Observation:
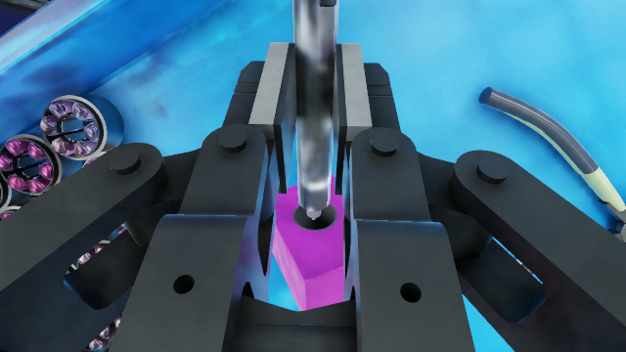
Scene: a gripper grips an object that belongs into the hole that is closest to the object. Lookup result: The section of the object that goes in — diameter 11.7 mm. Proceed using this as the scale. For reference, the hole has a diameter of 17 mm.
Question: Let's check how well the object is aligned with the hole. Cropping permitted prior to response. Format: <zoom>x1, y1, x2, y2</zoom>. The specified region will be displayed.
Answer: <zoom>230, 110, 400, 280</zoom>
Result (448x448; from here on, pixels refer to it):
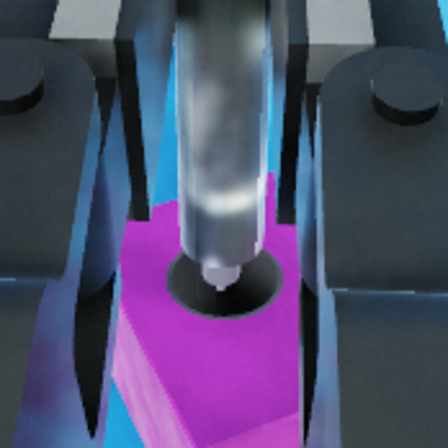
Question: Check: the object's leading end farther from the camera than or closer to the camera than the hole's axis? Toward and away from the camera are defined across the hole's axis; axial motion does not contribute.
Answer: Closer
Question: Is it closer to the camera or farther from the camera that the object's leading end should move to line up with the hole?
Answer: Farther
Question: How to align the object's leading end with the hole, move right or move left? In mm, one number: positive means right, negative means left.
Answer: +0.6
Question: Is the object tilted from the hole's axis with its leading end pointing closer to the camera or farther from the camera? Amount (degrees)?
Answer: Farther, 1°
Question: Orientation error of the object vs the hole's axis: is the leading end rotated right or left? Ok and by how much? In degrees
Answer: Left, 1°
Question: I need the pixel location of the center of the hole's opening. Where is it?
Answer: (224, 276)
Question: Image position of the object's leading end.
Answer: (221, 289)
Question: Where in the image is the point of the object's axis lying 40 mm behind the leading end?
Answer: (223, 57)
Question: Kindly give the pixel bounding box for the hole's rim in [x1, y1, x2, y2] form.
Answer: [170, 240, 278, 316]
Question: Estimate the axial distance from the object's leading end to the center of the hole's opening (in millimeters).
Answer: 5.0 mm
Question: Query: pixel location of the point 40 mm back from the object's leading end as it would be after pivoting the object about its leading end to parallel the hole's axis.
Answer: (217, 54)
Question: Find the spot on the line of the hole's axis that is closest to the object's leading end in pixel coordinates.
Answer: (224, 253)
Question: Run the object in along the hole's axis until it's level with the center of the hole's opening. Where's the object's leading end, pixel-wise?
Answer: (221, 313)
